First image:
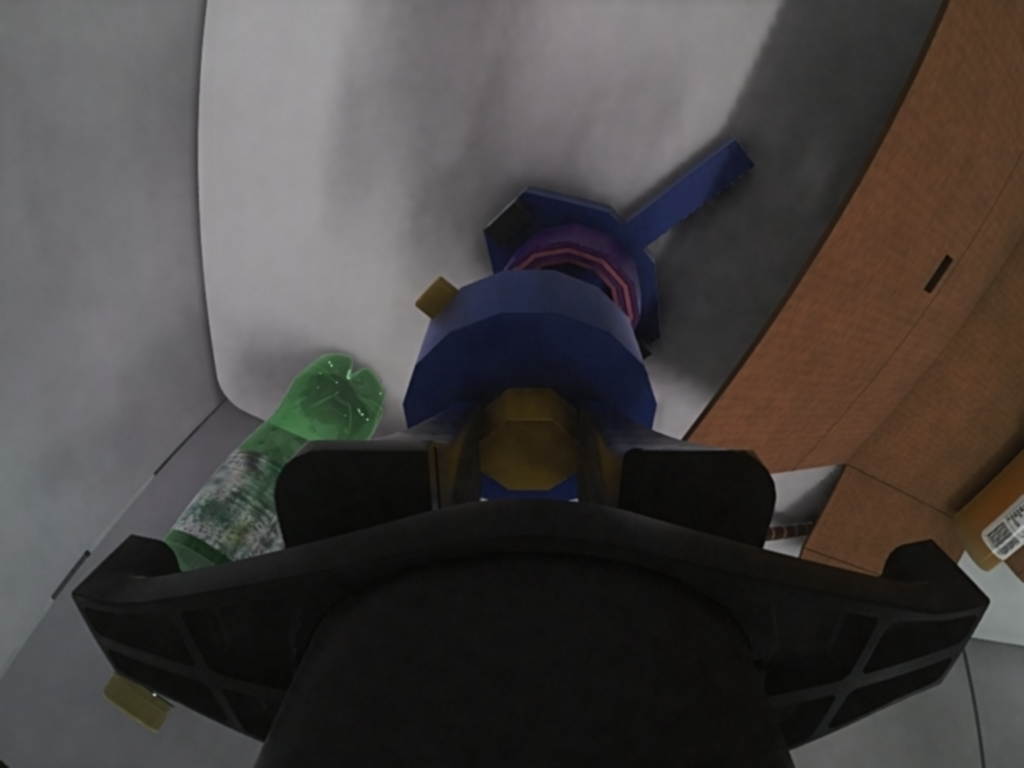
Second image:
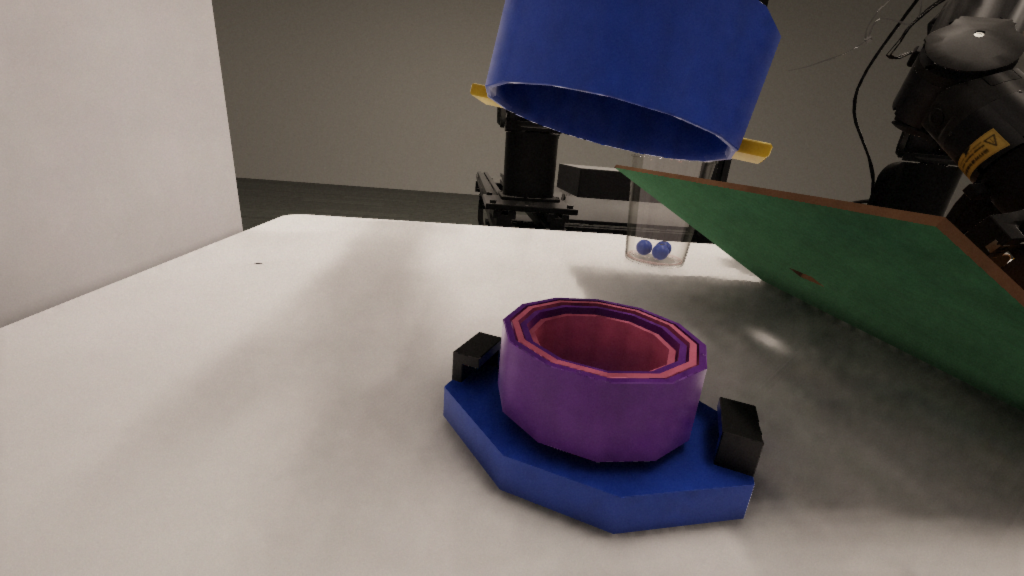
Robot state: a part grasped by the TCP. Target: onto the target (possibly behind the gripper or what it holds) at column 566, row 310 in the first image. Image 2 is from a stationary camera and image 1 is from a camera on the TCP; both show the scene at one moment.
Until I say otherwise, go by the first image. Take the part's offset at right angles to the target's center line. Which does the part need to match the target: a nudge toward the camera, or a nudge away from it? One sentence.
It needs a nudge away from the camera.
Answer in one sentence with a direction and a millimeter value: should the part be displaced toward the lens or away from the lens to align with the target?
It should be displaced 8.0 mm away from the lens.
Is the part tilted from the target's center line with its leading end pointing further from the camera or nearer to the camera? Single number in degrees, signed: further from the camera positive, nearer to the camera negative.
3
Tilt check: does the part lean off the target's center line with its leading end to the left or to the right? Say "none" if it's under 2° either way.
left
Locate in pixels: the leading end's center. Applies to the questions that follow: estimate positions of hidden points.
(530, 370)
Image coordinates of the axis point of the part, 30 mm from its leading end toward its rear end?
(529, 433)
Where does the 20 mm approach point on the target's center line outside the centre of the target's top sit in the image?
(559, 333)
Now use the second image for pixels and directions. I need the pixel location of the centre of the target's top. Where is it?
(602, 331)
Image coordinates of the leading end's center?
(605, 127)
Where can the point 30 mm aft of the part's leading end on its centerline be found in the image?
(639, 13)
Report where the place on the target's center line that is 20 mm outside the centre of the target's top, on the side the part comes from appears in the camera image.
(612, 270)
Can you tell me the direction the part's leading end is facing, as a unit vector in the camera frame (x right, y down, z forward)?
[-0.26, 0.94, 0.22]
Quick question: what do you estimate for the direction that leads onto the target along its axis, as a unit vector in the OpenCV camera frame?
[-0.08, 0.95, 0.31]
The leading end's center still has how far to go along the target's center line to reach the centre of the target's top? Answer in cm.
6.01 cm
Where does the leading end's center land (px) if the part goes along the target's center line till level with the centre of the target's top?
(577, 321)
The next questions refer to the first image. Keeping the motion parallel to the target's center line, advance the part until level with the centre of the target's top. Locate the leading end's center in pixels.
(558, 290)
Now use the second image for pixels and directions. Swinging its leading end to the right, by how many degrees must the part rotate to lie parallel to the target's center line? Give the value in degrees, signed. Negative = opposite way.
9
